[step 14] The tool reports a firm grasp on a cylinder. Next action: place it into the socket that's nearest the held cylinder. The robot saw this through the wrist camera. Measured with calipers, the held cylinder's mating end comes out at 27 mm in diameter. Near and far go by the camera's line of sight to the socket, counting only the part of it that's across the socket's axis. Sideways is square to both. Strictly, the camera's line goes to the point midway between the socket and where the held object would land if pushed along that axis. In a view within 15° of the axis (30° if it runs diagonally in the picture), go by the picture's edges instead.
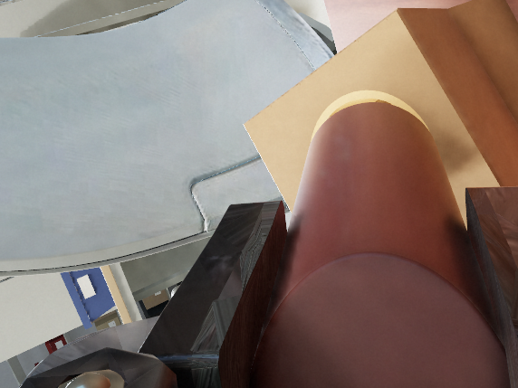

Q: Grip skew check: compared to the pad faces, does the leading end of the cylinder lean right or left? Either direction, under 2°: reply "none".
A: none
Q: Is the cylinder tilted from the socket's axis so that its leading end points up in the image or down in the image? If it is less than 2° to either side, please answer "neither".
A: Up
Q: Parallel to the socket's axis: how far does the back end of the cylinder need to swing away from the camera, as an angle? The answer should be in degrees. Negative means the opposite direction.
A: 22
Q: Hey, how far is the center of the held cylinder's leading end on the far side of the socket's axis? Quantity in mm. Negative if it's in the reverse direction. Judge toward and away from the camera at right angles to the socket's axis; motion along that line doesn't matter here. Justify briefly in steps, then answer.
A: Leading end at (372, 166), socket at (370, 162)
Gap along the axis ≈ 12.3 mm
Pushed straight in, it lands at (397, 154)
Its miss has a component of 27.8 px towards the camera
Scale that way ≈ 3.95 px/mm
Offset = 27.8 / 3.95 = 7.0 mm
=> -7.0
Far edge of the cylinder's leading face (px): (317, 199)
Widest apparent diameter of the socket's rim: 129 px
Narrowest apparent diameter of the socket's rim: 111 px
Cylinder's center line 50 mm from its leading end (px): (379, 297)
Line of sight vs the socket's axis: 30°
